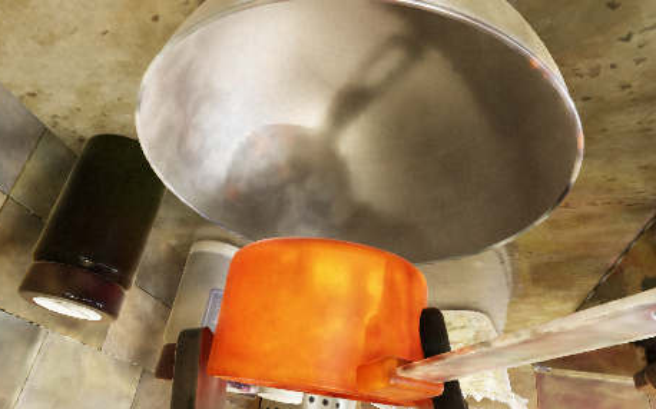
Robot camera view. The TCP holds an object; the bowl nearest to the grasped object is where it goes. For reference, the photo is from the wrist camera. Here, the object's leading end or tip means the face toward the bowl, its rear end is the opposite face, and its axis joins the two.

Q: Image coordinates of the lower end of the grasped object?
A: [327, 267]

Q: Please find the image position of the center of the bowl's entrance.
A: [340, 183]

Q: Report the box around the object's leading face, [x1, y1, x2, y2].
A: [236, 233, 423, 292]

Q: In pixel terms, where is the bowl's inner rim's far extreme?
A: [328, 262]

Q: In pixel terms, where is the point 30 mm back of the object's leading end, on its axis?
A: [313, 383]

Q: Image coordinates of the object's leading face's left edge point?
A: [237, 256]

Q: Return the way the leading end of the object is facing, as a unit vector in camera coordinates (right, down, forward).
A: [0.14, -0.92, 0.36]

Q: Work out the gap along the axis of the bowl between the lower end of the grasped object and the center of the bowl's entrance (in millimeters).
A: 27.4 mm

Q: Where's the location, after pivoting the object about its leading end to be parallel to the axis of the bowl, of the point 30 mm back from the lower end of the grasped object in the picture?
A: [310, 381]

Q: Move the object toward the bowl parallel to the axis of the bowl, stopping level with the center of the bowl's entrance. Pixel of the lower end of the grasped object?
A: [340, 183]

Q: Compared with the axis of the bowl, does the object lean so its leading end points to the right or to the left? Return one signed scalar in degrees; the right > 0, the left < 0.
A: -2

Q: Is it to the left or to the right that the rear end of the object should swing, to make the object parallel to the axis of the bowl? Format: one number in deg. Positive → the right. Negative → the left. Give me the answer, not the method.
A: -2

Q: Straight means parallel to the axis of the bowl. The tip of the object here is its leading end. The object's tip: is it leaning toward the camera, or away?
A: toward

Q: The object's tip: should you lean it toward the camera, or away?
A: away
